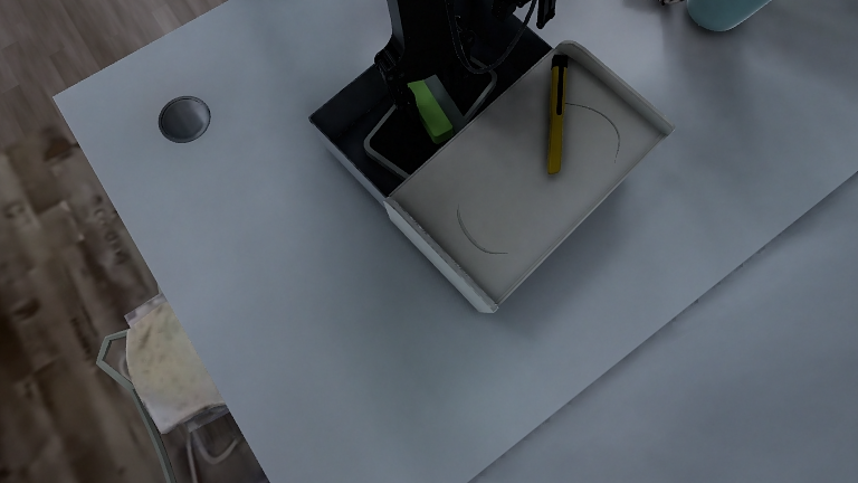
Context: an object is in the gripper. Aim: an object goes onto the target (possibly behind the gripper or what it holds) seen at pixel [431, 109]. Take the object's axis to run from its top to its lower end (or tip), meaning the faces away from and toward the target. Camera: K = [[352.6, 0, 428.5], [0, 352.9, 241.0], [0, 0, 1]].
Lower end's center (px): (432, 106)
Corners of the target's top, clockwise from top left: (446, 39), (502, 74), (415, 185), (358, 145)
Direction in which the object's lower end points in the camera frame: [0.05, 0.27, 0.96]
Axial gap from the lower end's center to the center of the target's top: 7.4 mm
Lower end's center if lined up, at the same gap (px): (431, 105)
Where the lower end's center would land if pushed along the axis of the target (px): (432, 110)
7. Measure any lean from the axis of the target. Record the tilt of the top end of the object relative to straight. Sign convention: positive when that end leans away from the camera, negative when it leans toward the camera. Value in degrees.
4°
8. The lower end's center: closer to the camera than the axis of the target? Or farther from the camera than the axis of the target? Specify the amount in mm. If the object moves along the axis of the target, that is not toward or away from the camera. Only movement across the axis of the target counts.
0.9 mm closer
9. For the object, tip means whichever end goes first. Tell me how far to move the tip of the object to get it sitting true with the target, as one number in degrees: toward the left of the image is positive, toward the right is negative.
3°
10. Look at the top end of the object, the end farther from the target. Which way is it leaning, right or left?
Left
